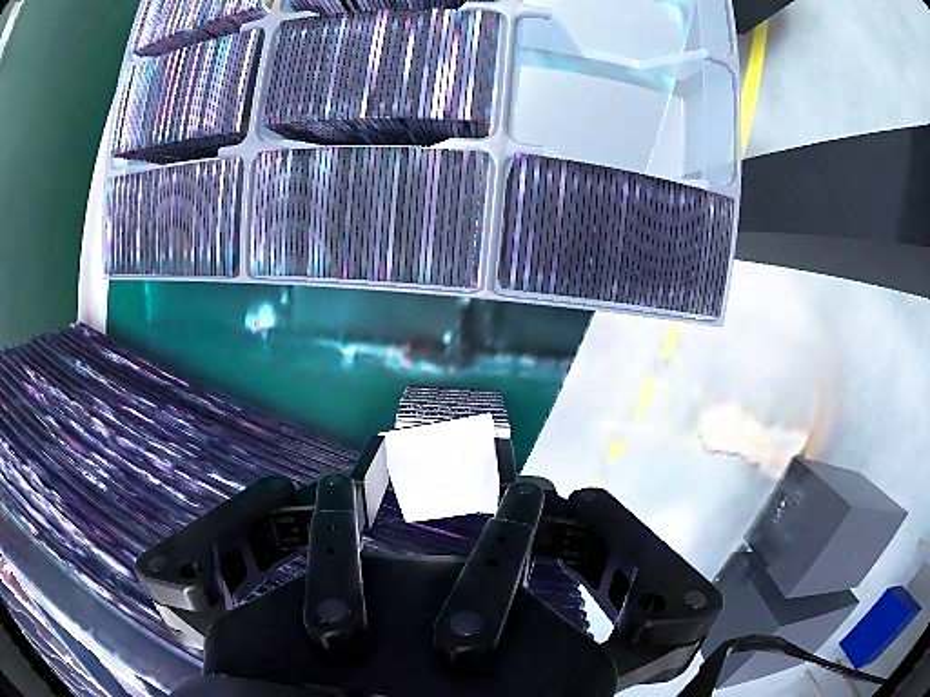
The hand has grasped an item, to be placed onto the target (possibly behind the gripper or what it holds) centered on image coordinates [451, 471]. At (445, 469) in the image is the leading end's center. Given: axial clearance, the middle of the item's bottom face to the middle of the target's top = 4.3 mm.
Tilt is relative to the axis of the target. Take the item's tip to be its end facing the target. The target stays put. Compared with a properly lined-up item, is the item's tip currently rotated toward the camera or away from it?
The tip is rotated 5° away from the camera.
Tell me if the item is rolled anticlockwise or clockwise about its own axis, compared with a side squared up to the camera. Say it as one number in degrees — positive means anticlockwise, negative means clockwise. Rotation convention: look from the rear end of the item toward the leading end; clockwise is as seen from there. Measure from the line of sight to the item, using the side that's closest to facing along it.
20
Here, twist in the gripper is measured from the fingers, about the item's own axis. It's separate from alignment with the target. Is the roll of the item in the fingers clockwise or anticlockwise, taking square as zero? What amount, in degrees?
13 degrees anticlockwise
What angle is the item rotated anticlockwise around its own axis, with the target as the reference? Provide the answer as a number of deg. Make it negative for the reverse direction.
14
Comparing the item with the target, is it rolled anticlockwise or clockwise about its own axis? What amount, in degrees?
14 degrees anticlockwise
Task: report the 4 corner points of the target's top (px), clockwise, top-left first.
(394, 421), (511, 427), (502, 514), (398, 507)
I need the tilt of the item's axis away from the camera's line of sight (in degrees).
29
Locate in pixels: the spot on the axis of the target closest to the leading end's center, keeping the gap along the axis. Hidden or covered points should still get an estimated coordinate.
(450, 476)
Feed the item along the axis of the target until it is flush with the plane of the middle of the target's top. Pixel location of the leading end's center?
(446, 464)
